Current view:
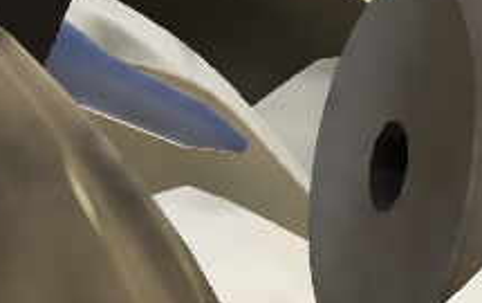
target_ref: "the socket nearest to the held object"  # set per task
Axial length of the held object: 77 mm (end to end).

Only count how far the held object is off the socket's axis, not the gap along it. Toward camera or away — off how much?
6.6 mm toward the camera.

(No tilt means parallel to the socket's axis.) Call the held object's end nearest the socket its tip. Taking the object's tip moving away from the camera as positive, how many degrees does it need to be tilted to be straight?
-7°

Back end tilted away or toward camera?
toward

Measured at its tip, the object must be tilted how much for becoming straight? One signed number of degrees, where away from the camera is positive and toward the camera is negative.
-7°

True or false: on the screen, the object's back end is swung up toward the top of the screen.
True
